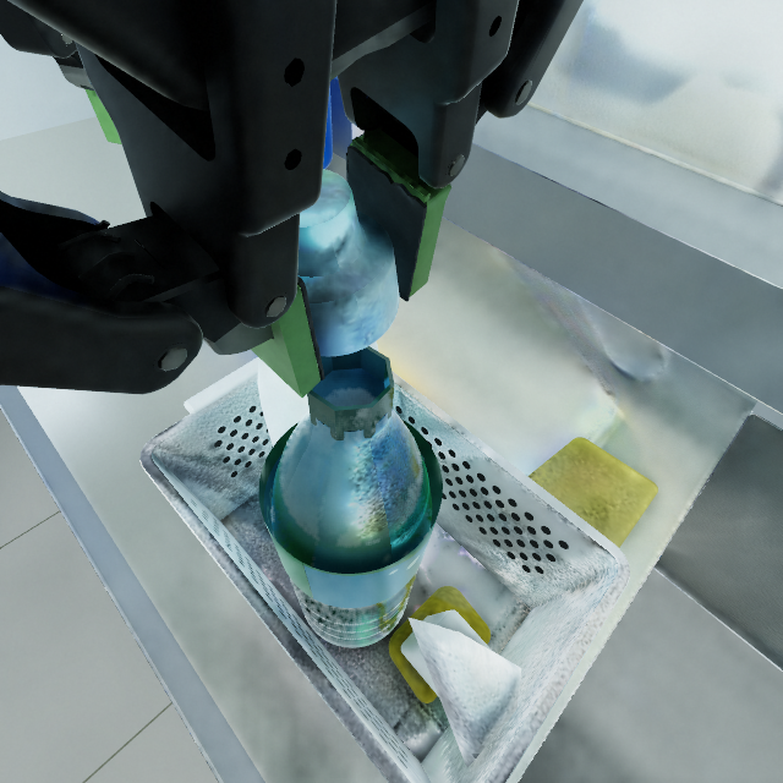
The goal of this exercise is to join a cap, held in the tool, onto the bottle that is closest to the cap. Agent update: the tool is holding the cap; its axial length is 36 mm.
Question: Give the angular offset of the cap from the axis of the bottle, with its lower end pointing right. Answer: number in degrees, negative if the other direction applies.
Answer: 8
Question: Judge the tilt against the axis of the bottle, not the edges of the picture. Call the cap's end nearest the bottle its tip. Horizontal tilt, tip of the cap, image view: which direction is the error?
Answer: Right
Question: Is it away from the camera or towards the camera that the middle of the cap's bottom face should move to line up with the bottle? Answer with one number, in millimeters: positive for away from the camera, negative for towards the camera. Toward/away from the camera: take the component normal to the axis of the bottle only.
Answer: -2.6
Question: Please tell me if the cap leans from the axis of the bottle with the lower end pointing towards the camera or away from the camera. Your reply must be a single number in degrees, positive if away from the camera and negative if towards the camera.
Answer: 7
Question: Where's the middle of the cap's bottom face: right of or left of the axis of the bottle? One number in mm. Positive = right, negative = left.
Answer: -3.1
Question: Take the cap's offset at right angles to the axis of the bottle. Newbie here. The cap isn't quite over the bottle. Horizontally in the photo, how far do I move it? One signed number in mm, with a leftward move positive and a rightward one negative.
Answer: -3.1 mm
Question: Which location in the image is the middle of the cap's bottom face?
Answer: [336, 306]
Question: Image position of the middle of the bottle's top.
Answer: [349, 374]
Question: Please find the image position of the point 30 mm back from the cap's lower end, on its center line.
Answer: [312, 216]
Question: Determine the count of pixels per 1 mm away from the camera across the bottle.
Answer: 2.4
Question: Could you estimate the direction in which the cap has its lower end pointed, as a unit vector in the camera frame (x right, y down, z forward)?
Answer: [0.08, 0.50, 0.86]
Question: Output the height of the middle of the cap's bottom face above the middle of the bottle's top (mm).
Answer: 26.1 mm
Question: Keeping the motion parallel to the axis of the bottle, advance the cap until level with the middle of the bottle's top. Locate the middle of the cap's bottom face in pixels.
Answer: [339, 368]
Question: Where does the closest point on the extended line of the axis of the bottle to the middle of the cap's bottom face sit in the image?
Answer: [348, 313]
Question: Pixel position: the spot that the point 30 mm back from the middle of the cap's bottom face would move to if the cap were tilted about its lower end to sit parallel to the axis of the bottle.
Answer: [331, 204]
